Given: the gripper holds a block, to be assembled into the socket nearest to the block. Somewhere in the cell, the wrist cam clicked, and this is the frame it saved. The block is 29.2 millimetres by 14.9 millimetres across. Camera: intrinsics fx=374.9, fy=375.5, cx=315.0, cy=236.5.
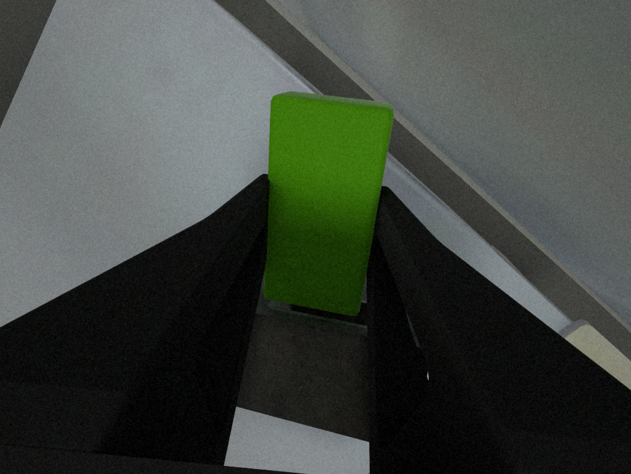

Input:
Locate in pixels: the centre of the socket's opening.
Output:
(331, 306)
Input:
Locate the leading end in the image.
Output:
(313, 296)
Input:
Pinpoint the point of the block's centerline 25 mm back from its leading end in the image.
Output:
(321, 222)
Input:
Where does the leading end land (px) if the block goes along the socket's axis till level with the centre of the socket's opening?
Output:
(313, 304)
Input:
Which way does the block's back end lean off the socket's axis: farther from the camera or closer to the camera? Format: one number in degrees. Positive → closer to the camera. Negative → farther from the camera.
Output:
11
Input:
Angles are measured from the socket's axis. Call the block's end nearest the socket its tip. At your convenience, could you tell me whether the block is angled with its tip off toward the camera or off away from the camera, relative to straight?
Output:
Away
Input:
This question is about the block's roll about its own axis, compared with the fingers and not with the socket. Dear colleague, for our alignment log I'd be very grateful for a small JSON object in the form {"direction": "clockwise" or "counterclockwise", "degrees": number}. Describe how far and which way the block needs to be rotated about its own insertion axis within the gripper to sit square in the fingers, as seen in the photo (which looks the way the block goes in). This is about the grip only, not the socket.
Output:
{"direction": "counterclockwise", "degrees": 9}
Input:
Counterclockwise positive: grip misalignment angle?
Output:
-9°
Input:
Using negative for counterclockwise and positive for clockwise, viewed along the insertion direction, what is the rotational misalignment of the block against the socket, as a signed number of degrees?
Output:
-4°
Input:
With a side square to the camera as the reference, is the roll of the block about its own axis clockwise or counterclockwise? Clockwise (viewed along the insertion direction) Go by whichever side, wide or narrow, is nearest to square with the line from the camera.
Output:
clockwise
